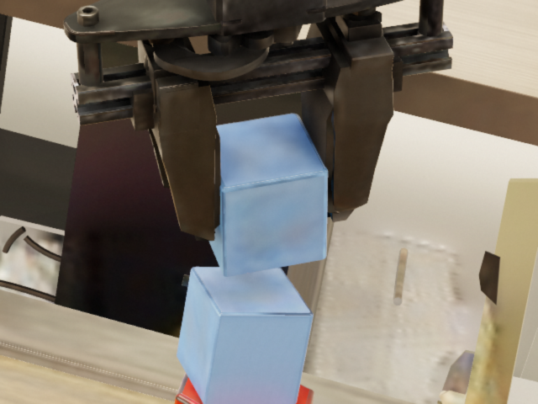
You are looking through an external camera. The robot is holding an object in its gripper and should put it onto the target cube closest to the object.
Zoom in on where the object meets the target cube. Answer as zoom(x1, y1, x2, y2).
zoom(160, 80, 410, 330)
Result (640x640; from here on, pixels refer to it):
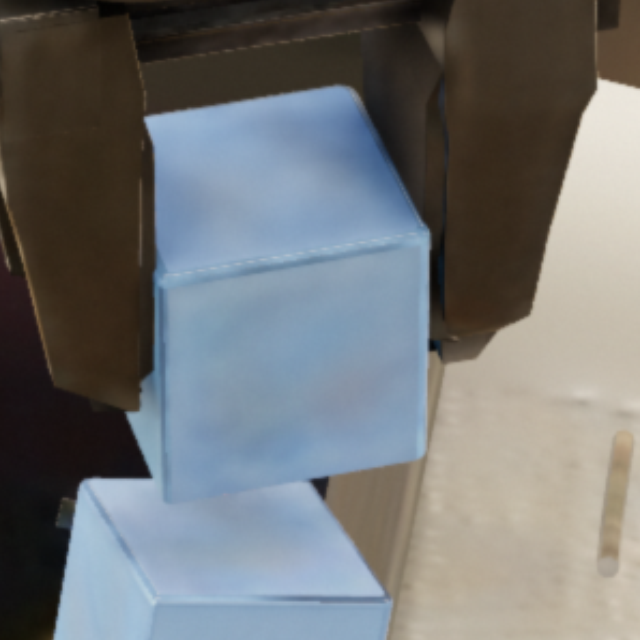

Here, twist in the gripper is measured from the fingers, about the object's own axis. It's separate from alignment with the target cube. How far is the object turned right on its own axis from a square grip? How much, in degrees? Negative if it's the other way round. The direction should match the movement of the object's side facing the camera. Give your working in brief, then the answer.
Across its leading end, its midline runs from (129, 423) to (390, 376)
Square in the fingers, that would run from (128, 422) to (390, 377)
So it's rolled about 1° right
So: 1

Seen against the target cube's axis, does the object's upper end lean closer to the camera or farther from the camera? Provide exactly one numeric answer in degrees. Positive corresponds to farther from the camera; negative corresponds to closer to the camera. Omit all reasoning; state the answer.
-15

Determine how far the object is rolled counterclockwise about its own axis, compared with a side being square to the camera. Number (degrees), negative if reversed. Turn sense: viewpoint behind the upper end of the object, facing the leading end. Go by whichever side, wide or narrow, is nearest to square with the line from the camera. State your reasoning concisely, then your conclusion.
Across its leading end, its midline runs from (129, 423) to (390, 376)
Square to the camera, that would run from (124, 400) to (396, 399)
So it's rolled about 16° counterclockwise
So: 16

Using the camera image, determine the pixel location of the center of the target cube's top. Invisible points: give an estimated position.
(235, 536)

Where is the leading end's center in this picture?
(260, 399)

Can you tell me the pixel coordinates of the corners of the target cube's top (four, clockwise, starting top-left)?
(75, 473), (313, 478), (400, 601), (153, 598)

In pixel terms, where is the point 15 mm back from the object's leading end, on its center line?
(259, 288)

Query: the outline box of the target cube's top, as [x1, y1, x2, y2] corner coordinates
[75, 473, 400, 601]

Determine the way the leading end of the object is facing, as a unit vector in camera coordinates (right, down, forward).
[0.00, 0.80, 0.60]

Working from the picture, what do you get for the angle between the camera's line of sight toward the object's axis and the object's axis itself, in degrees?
52

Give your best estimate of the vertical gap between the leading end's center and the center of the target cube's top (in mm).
16.3

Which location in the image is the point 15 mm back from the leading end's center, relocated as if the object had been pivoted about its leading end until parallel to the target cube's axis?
(283, 273)

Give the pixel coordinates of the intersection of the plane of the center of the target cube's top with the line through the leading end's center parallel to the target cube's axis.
(235, 534)
